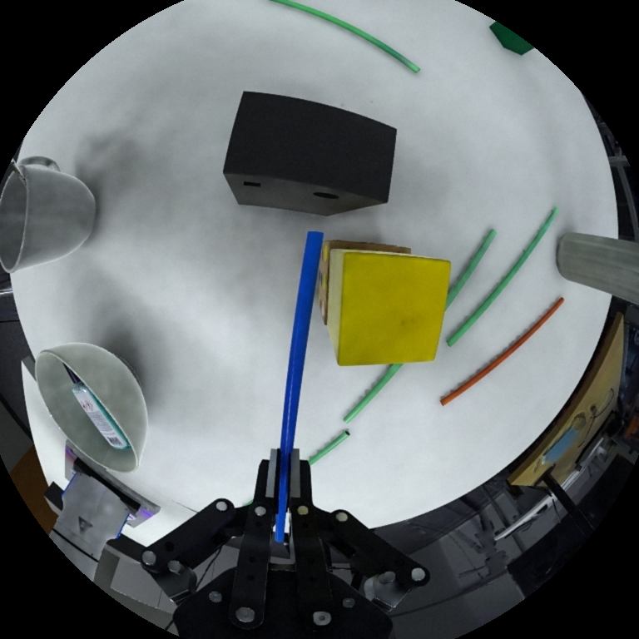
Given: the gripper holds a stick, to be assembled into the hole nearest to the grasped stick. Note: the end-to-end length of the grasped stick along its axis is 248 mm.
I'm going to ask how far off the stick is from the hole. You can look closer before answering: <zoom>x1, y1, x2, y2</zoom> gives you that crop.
<zoom>240, 170, 380, 310</zoom>
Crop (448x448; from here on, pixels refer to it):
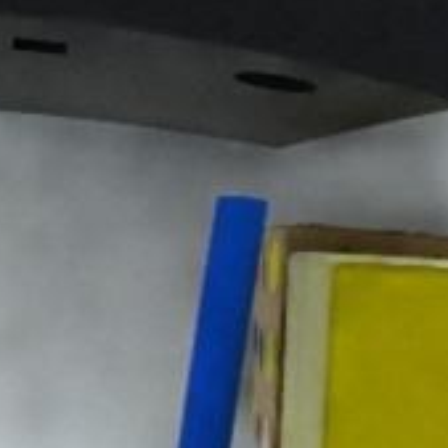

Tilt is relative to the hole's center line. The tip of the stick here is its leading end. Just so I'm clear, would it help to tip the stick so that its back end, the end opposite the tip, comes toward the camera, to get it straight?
No

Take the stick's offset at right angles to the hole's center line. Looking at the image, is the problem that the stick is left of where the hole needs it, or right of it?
It's left of it.

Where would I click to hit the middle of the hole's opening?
[275, 82]

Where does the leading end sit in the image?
[242, 199]

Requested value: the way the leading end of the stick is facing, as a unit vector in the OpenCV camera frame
[0.14, -0.98, -0.16]

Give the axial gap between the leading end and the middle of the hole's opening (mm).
18.5 mm

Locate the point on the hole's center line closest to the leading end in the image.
[257, 200]
